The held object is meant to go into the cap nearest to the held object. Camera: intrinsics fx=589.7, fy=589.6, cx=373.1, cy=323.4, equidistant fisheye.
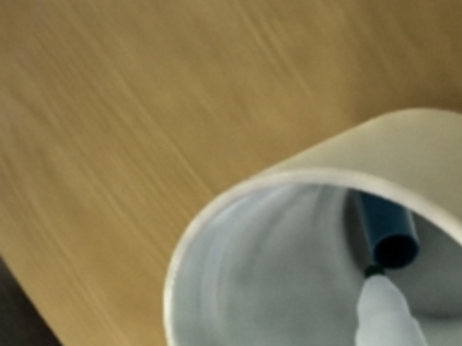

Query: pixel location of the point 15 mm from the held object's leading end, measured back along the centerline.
(384, 305)
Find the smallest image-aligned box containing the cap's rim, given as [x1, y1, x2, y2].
[373, 234, 417, 268]
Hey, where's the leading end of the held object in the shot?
(375, 265)
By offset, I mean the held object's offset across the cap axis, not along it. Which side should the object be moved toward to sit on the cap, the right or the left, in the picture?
right
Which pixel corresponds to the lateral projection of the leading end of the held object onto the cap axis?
(403, 283)
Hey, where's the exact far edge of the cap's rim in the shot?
(398, 267)
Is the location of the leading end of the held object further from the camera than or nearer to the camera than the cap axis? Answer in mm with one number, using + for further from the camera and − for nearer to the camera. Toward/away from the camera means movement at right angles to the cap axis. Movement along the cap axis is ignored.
-8.7
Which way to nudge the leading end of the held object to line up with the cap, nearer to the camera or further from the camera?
Further
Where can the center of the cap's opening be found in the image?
(395, 251)
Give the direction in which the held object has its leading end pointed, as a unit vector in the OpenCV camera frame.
[-0.14, -0.73, 0.67]
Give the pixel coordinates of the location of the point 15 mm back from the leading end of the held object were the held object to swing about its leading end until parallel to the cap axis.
(384, 305)
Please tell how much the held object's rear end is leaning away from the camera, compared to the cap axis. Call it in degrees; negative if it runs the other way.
0
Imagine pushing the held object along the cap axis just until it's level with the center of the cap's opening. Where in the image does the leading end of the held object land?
(368, 234)
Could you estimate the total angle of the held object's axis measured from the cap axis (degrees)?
0
